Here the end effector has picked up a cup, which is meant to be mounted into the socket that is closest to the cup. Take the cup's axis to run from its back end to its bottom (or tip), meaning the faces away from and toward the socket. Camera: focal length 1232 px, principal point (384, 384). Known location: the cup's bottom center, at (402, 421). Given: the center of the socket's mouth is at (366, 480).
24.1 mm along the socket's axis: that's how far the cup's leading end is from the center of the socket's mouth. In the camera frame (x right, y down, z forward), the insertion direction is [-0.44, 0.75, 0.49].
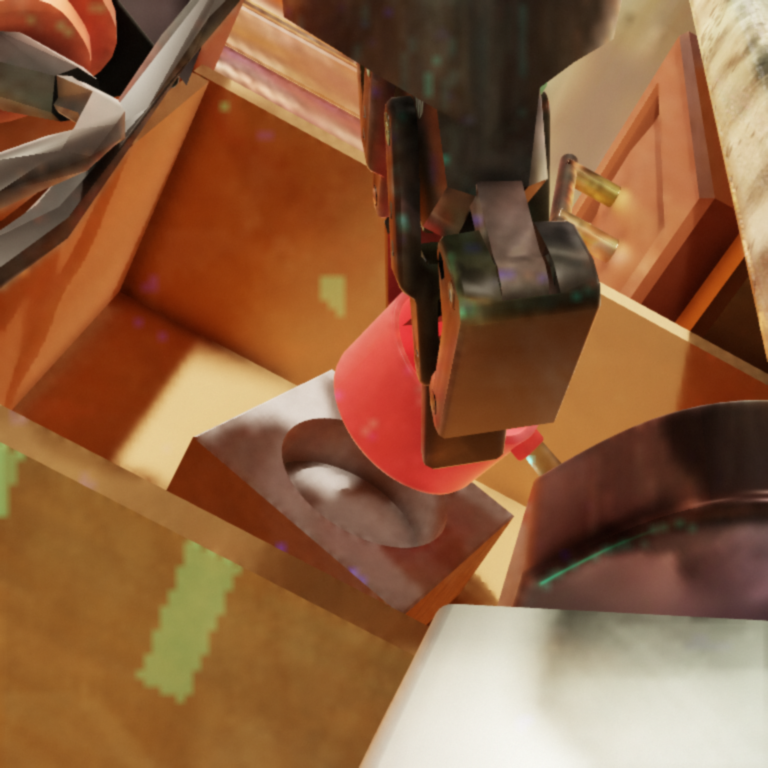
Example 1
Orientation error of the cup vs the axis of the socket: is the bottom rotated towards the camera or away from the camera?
away

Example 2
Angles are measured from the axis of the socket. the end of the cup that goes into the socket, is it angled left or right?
left

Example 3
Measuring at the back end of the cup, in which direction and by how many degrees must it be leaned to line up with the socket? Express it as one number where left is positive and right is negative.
+13°

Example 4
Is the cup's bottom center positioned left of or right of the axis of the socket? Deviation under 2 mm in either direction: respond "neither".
neither

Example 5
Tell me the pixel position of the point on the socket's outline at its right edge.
(444, 528)

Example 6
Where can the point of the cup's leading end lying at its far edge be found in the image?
(430, 380)

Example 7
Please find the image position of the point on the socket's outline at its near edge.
(337, 526)

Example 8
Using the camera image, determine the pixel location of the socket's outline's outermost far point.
(390, 439)

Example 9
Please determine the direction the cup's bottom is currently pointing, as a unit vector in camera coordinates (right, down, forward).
[-0.59, 0.56, 0.58]

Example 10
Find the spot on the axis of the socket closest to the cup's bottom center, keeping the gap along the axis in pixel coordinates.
(401, 421)

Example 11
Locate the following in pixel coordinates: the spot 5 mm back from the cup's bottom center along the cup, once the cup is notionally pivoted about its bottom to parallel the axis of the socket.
(410, 408)

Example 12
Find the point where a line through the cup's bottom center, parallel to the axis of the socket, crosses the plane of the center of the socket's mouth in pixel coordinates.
(366, 480)
